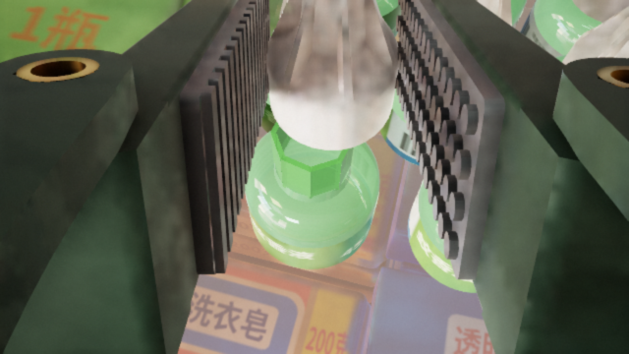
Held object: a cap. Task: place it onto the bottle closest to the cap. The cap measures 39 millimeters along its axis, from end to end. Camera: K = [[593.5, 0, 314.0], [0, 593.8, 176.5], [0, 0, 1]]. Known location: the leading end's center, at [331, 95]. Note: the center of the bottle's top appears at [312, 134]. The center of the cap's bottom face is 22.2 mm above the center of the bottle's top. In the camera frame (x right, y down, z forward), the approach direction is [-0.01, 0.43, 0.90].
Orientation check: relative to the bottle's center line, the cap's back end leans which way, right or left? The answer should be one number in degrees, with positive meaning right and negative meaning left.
-1

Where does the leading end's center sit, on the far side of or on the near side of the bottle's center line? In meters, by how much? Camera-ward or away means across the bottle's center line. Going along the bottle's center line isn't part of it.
0.0028 m to the near side

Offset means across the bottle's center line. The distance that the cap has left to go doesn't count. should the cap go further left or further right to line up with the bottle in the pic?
further left

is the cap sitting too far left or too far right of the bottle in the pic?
too far right

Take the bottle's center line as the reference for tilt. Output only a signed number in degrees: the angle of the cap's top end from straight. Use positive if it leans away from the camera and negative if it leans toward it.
-2
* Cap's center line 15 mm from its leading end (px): [332, 55]
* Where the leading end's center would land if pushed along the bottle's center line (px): [328, 144]
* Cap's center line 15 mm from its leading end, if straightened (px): [334, 53]
